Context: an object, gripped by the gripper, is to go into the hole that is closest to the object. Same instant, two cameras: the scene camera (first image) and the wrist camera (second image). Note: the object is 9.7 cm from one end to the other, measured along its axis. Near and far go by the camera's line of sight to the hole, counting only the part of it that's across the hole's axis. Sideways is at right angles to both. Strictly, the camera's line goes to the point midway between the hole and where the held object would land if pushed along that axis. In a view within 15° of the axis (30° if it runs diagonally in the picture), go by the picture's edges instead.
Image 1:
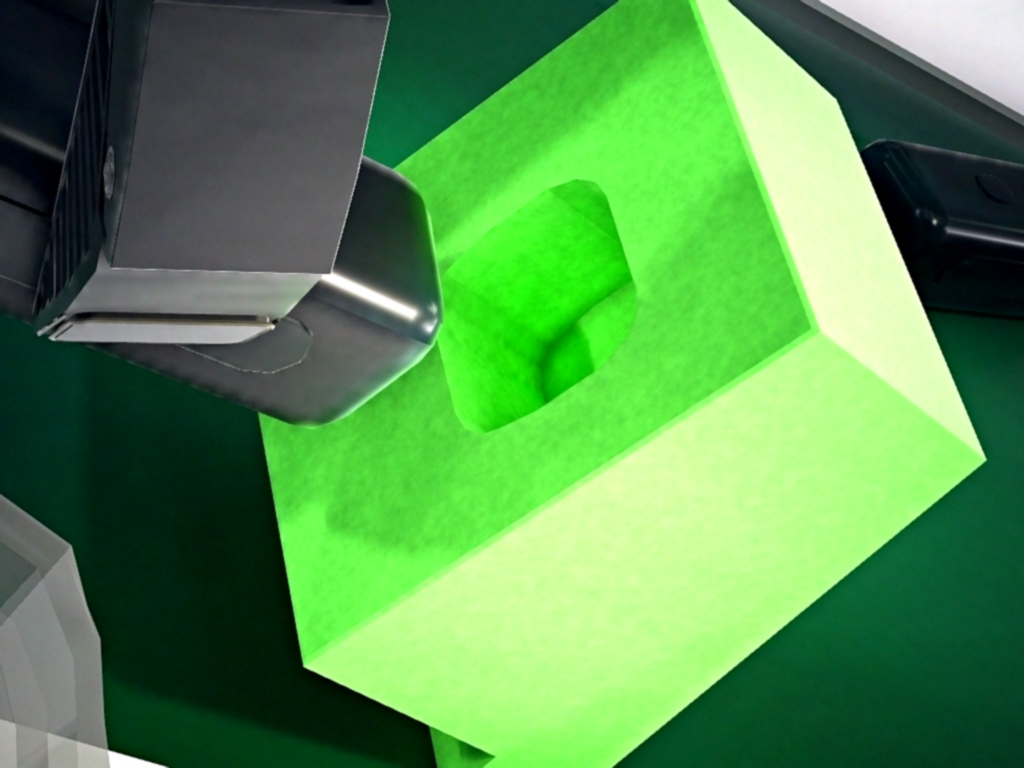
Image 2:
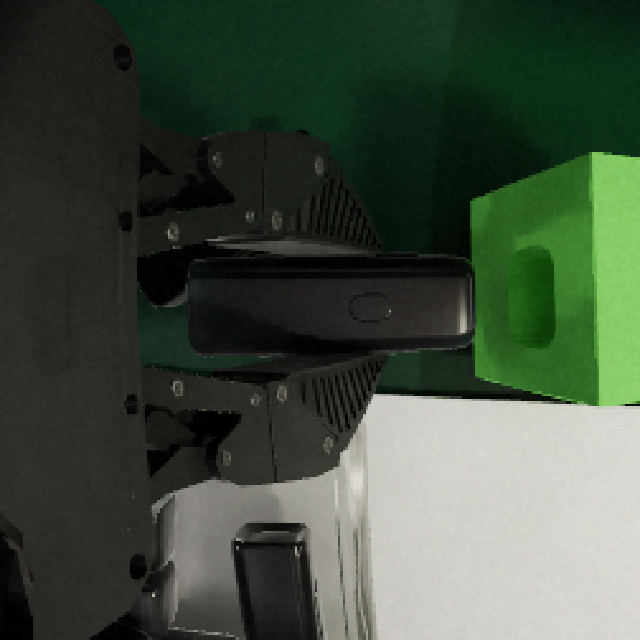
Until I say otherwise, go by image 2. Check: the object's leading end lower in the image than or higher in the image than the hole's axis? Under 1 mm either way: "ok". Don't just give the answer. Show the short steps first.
Leading end at x=468, y=299, hole at x=530, y=297
Gap along the axis ≈ 16.7 mm
Pushed straight in, it lands at x=510, y=298
Its miss has a component of 0.5 px toward the bottom of the picture
Scale that way ≈ 2.8 px/mm
Offset = 0.5 / 2.8 = 0.2 mm
=> ok
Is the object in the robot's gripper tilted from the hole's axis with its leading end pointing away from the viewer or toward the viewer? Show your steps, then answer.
If it were straight, the object would be seen about 68° from end-on
It's seen about 76° from end-on
Its back end leans 76 - 68 = 8° away from the viewer, so its leading end points toward the viewer
=> Toward
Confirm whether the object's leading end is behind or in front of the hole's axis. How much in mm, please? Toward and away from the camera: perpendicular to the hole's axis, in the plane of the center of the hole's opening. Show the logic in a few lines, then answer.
Image 2: leading end at x=468, y=299, hole at x=530, y=297
Image 1: leading end at x=378, y=313, hole at x=530, y=304
Let g be the gap along the axis, d the offset away from image 2's camera, and s the offset downward in image 2
s ≈ 0.2 mm
In image 2 it looks 21.9 mm out along the axis: 0.88 g + 0.47 d = 21.9
In image 1 it looks 13.3 mm across the axis (down is positive): 0.87 d + 0.5 s = 13.3
Solving: g = 16.8 mm, d = 15.2 mm
=> Behind, 15.2 mm
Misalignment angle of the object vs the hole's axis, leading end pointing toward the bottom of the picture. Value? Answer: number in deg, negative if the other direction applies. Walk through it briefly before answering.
Leading end at x=468, y=299
50 mm back along its center line: x=327, y=303
If it were straight, that would be at x=329, y=302
The difference has a component of 0.9 px toward the bottom of the picture
At about 3.01 px/mm, that's 0.9 / 3.01 = 0.3 mm
Its back end leans asin(0.3 / 50) = 0° that way
=> 0
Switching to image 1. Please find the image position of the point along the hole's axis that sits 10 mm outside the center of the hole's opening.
x=487, y=275
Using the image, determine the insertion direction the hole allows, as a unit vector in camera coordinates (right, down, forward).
[0.61, 0.39, 0.68]
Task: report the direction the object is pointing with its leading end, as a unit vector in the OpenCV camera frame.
[0.72, 0.31, 0.62]
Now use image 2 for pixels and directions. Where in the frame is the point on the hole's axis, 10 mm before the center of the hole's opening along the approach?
x=504, y=298
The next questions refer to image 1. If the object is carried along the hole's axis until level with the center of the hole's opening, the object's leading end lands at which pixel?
x=452, y=360
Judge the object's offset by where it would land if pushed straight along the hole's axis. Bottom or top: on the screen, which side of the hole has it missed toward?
bottom
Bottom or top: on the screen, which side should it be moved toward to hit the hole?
top
